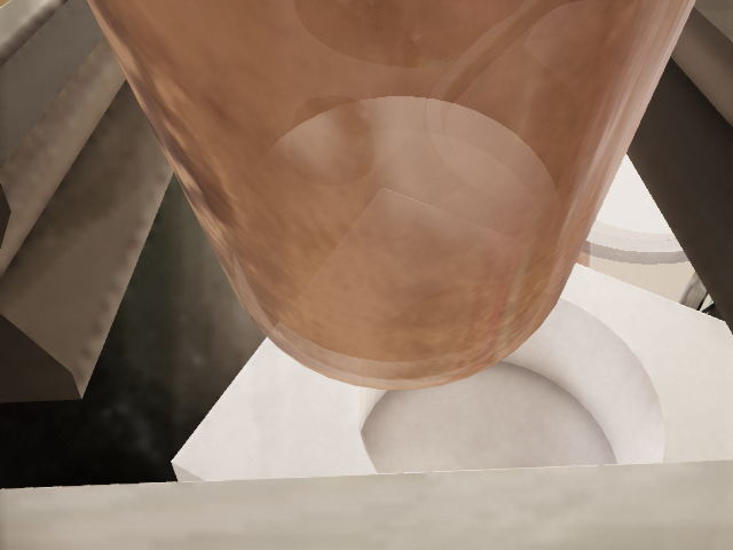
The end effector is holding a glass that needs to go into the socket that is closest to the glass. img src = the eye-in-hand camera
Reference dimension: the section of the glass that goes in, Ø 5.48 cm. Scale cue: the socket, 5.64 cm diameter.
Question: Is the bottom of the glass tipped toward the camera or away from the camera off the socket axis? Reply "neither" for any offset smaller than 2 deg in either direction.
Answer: away

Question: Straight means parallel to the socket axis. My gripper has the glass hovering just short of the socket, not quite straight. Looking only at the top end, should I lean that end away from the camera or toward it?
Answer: Away from the camera.

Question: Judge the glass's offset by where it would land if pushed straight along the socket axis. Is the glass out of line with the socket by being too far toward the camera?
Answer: No

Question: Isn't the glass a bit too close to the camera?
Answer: No

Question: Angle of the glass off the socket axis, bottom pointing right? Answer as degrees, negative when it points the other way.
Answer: 2.3

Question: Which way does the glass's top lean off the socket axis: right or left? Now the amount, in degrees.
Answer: left, 2.3 deg
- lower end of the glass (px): (397,241)
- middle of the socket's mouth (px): (508,402)
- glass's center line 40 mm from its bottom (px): (393,35)
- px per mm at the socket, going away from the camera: 4.6
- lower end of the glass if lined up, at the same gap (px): (548,276)
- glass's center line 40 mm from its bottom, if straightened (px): (417,6)
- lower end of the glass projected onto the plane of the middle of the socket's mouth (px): (387,371)
